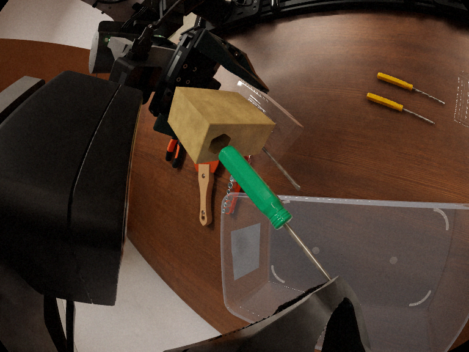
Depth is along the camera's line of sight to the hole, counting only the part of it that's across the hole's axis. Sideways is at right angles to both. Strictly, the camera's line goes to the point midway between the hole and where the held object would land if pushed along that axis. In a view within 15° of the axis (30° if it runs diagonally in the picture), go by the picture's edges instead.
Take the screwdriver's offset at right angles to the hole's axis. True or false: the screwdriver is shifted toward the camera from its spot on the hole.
True
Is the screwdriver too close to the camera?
Yes.
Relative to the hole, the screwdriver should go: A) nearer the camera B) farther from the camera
B
